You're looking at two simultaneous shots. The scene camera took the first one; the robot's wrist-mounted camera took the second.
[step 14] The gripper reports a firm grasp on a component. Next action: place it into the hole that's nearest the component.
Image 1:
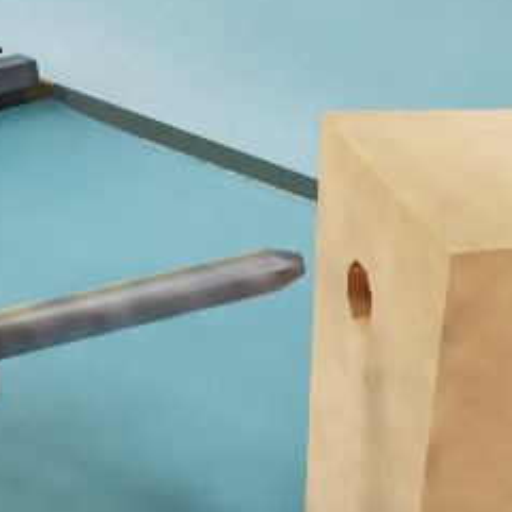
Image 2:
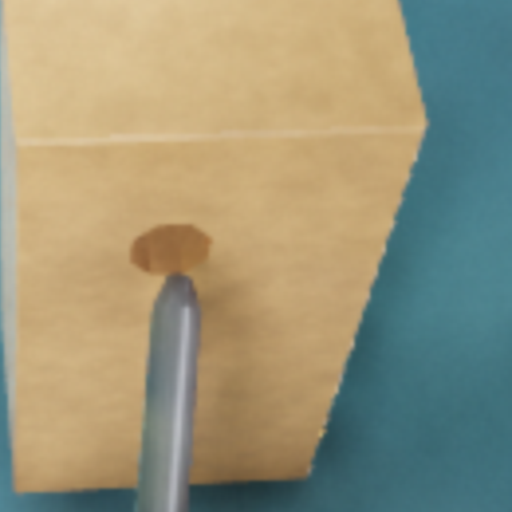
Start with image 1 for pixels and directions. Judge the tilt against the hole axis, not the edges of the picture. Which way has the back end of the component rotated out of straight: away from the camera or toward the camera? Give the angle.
Away from the camera, 15°
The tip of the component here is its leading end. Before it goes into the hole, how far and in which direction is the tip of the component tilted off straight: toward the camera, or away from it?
15° toward the camera
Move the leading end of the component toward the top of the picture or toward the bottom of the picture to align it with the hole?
Down
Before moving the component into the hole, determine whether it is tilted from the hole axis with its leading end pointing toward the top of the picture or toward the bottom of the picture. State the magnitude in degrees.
Up, 9°
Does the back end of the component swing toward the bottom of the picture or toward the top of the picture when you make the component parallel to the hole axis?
Up
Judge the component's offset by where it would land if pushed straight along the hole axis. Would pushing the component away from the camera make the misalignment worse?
No
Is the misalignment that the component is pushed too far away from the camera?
No
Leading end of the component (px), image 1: (304, 262)
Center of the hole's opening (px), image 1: (359, 295)
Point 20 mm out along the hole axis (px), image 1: (195, 310)
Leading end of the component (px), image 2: (178, 276)
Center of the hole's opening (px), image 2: (170, 250)
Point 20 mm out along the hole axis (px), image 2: (192, 410)
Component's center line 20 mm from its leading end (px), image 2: (164, 467)
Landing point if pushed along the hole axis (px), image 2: (171, 220)
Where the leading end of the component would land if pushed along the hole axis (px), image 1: (360, 258)
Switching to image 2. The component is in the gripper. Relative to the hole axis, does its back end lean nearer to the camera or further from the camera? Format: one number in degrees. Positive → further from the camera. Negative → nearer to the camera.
13
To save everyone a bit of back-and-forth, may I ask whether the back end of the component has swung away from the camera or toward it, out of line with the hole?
Away
